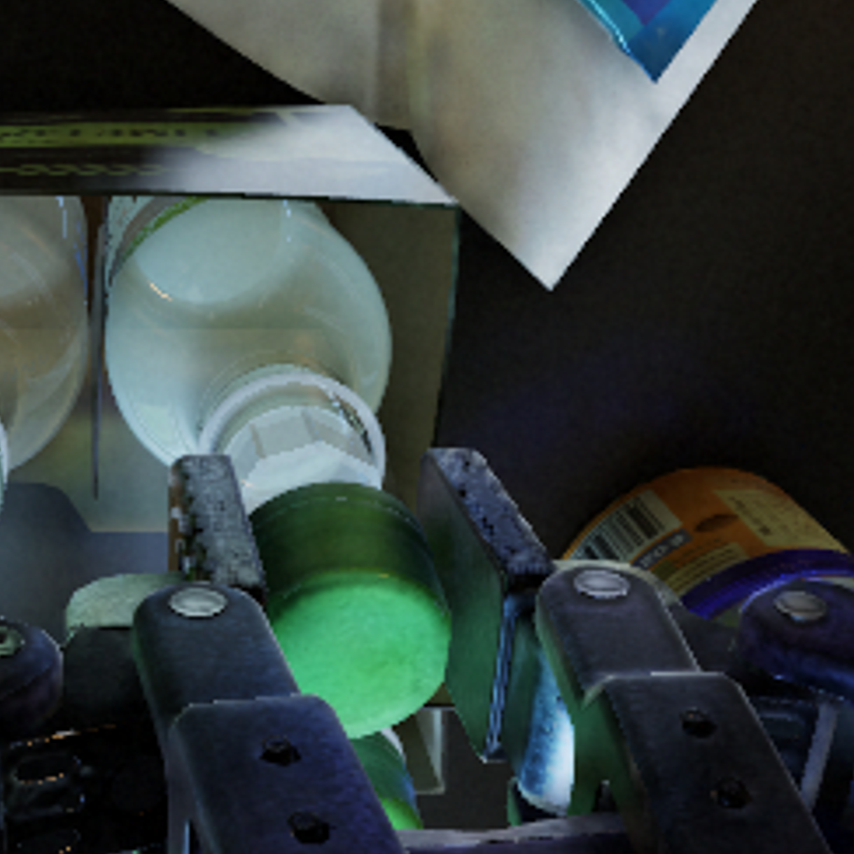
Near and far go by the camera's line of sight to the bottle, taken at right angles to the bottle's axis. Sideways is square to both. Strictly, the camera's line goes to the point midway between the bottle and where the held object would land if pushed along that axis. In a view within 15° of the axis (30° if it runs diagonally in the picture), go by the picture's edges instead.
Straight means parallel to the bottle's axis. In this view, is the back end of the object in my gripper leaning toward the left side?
Yes
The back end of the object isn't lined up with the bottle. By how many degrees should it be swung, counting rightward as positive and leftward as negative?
+3°
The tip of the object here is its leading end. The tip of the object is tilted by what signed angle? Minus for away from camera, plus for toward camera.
+8°
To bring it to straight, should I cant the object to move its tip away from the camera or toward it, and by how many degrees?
Tip away from the camera, 8°
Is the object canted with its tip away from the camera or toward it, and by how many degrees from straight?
Tip toward the camera, 8°
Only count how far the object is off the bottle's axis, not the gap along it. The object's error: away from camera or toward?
Away from the camera.
